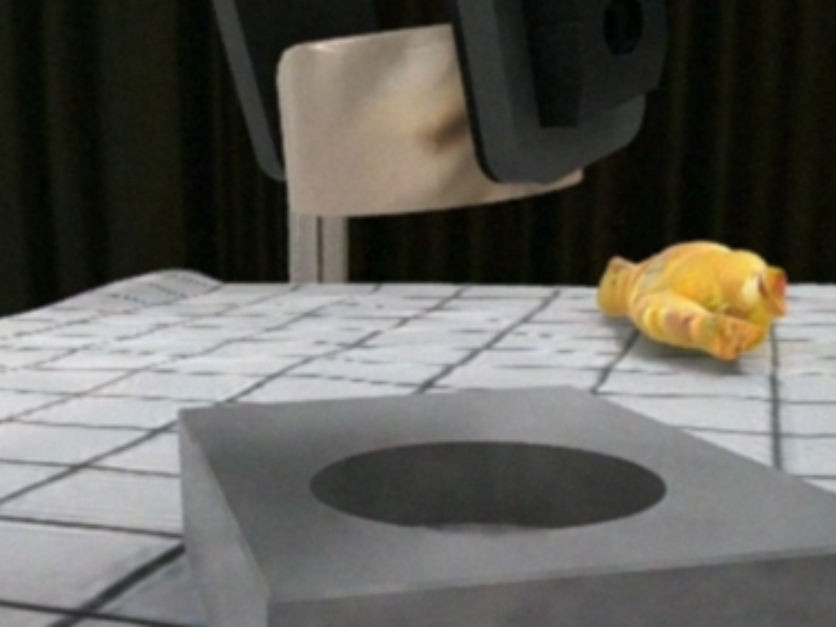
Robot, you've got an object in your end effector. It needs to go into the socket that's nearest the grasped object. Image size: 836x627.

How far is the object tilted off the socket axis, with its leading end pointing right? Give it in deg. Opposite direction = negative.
4

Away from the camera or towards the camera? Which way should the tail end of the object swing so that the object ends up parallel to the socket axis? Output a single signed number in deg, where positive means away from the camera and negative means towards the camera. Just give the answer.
6

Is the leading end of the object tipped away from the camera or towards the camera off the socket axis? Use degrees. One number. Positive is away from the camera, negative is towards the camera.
6

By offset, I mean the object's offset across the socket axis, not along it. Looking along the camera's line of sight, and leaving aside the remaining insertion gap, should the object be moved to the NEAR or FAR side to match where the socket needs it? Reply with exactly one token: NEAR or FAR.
NEAR

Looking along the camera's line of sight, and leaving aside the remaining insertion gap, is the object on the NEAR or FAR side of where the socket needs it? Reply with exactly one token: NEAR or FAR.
FAR

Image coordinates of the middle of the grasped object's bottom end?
(433, 191)

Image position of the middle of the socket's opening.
(483, 480)

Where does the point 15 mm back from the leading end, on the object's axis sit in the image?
(425, 72)

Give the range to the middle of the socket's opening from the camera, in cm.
14.2 cm

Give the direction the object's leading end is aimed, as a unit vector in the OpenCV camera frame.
[0.12, 0.93, 0.35]

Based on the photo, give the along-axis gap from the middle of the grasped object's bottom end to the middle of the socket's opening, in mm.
34.2

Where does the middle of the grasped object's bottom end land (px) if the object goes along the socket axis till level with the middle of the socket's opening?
(430, 440)

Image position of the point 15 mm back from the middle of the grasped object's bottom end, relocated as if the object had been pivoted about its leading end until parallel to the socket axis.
(434, 72)

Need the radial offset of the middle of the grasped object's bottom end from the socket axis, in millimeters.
22.5
